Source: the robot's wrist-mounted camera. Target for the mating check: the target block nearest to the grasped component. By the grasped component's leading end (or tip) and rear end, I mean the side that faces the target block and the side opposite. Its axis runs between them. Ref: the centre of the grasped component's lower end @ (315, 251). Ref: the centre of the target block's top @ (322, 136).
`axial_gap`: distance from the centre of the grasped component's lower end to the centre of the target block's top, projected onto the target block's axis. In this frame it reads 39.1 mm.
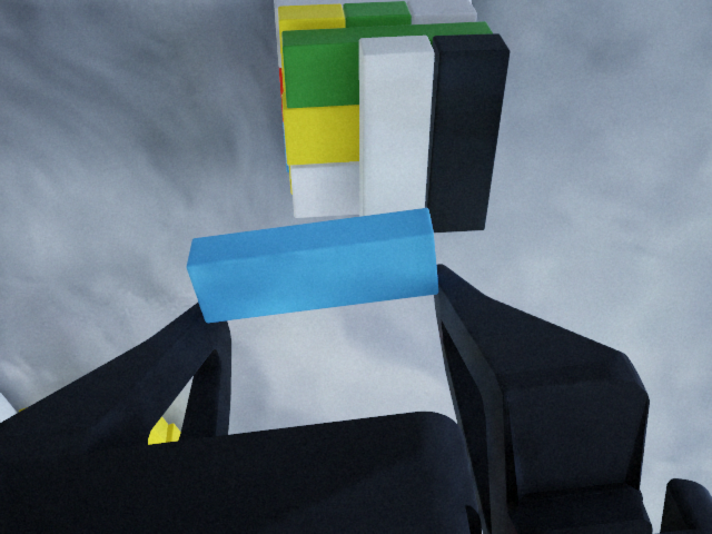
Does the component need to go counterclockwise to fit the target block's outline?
No
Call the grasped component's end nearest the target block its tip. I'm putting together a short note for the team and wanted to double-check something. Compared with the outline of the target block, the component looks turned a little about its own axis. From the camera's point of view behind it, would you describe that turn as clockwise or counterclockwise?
Counterclockwise
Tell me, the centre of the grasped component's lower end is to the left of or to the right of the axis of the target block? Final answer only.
left
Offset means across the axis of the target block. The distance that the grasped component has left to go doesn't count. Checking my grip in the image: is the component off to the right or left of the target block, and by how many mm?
Left, 4.4 mm
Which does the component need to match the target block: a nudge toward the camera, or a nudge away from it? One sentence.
It needs a nudge toward the camera.
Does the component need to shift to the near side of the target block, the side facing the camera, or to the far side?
near
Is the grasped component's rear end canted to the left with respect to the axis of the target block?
yes
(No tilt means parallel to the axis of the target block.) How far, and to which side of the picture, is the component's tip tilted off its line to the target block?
3° to the right
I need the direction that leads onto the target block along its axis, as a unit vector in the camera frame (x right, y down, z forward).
[-0.10, -0.63, 0.77]
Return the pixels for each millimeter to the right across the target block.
3.9
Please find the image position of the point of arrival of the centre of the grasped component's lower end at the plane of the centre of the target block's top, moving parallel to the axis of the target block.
(307, 159)
